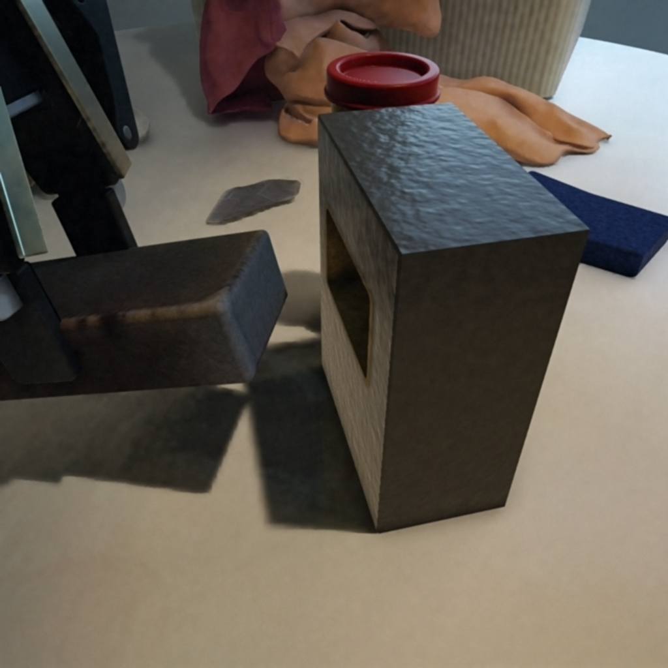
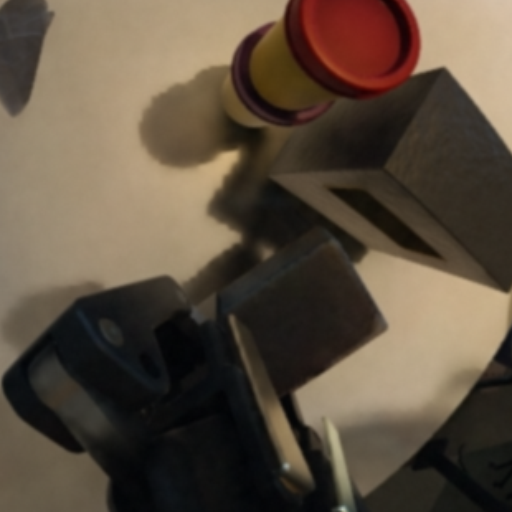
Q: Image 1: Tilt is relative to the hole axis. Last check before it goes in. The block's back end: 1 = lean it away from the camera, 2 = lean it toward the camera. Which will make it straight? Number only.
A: 2
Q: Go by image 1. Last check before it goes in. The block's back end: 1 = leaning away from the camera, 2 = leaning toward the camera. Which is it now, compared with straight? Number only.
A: 1
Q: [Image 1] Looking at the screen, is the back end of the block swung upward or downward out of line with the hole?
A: upward
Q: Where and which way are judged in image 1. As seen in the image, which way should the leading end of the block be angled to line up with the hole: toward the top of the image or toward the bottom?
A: top
